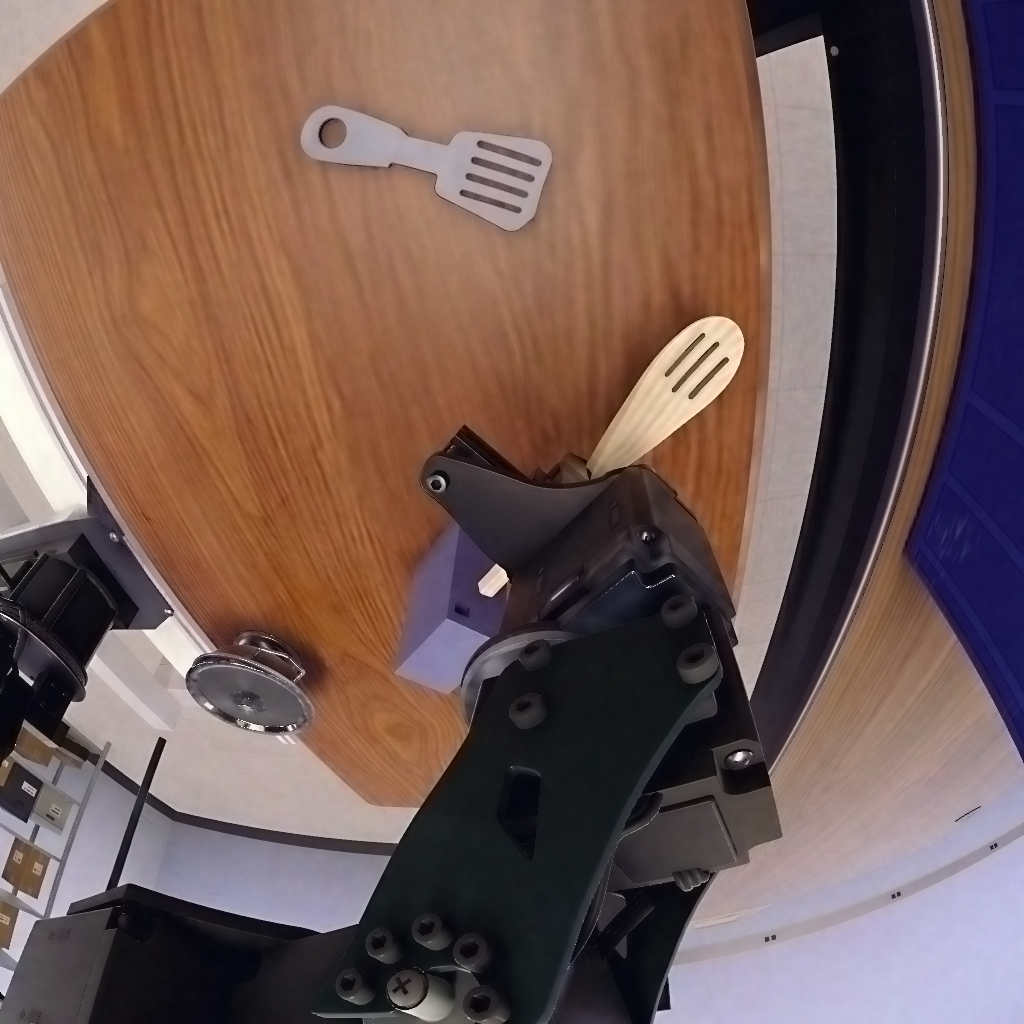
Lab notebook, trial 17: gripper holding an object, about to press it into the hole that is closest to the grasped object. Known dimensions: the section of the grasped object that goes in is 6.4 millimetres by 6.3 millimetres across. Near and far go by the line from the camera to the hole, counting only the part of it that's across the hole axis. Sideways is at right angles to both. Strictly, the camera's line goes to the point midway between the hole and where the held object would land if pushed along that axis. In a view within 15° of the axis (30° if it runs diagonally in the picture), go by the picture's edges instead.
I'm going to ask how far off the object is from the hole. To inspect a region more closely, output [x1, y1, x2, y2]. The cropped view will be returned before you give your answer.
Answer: [440, 540, 540, 640]
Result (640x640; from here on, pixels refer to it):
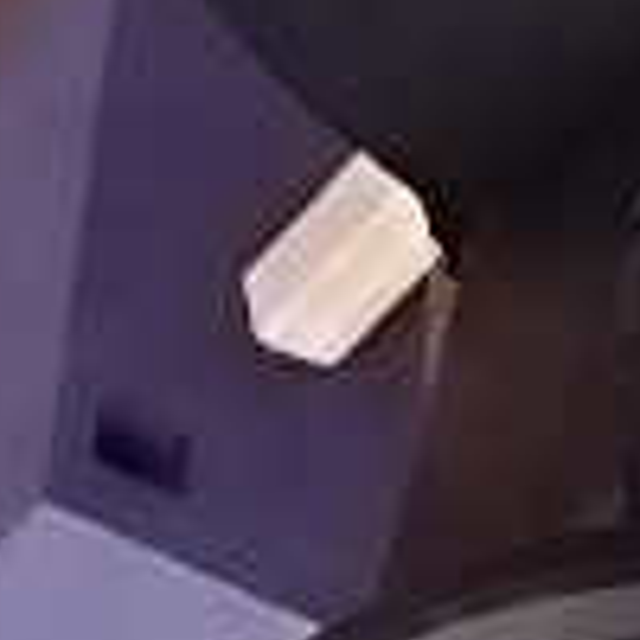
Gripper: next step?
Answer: Swing the object's tail end 5 degrees toward the viewer, pivoting on its leading end. Turn it 9 degrees clockwise, as seen from its tail end. Shift the object 1.3 mm to the left and 7.2 mm toward the viewer. Then guide it straight in.
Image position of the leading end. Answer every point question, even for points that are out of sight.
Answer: x=284, y=324
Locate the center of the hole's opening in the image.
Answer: x=143, y=440
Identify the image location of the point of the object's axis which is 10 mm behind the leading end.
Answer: x=374, y=231
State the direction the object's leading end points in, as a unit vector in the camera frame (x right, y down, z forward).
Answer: [-0.61, 0.68, 0.41]
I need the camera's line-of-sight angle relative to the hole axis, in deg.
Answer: 48 degrees
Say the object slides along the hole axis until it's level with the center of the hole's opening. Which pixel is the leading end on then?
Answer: x=206, y=403
